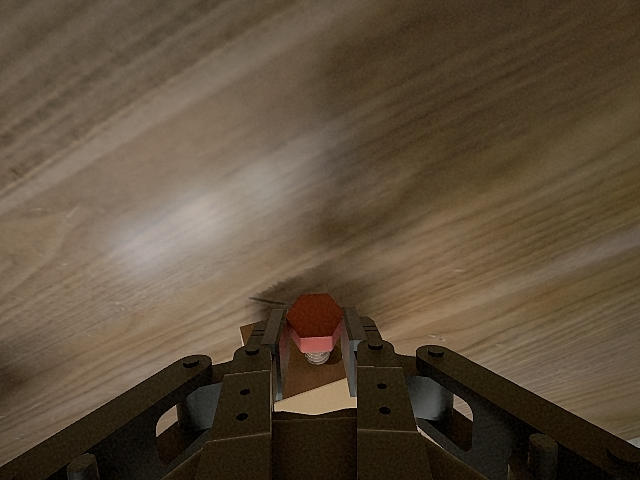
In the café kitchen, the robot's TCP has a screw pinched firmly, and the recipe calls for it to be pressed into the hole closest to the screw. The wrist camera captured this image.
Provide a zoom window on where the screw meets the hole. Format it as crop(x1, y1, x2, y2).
crop(250, 250, 400, 400)
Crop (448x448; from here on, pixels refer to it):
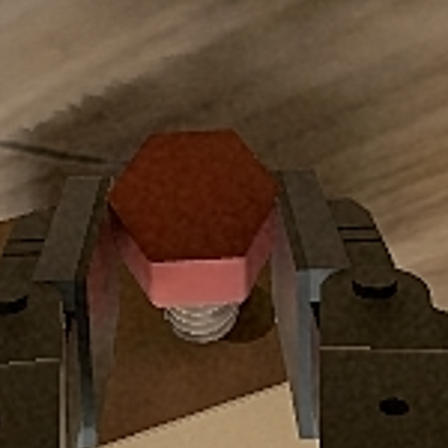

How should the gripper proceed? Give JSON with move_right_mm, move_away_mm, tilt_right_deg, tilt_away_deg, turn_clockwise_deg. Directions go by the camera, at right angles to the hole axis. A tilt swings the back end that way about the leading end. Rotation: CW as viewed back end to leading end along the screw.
{"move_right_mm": 6.3, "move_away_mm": 2.8, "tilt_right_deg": 0, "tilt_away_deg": 14, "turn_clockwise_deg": 0}
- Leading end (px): (201, 309)
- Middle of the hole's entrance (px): (239, 311)
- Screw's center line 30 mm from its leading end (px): (194, 207)
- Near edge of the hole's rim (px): (240, 343)
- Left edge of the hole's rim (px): (200, 312)
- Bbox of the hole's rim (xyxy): [200, 282, 278, 343]
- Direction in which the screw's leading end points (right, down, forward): [0.03, 0.72, 0.69]
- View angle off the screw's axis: 28°
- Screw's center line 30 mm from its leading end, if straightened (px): (195, 168)
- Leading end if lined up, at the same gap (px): (238, 295)
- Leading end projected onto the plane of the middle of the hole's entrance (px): (201, 325)
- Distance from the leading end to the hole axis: 6.9 mm
